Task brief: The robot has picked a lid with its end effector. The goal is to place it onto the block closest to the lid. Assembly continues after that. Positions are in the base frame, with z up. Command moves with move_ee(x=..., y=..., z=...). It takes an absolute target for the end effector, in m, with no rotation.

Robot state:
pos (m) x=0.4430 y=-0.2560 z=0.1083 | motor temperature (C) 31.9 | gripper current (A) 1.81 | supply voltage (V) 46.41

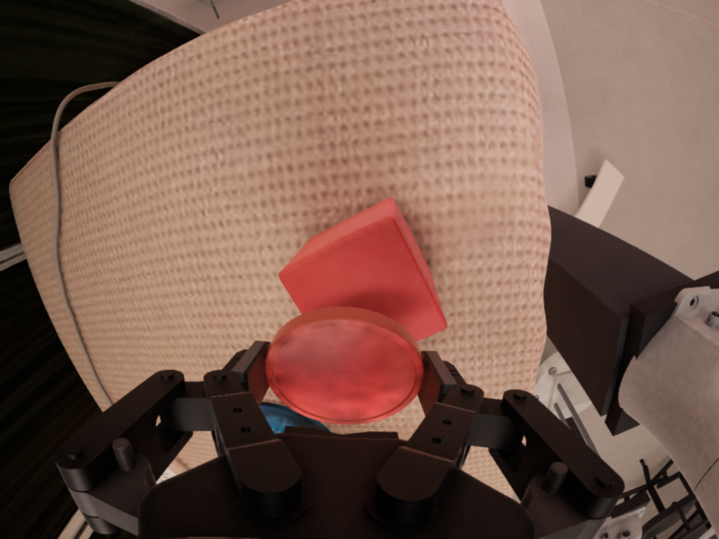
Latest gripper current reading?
1.81 A

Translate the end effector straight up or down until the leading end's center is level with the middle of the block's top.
move_ee(x=0.4430, y=-0.2560, z=0.0692)
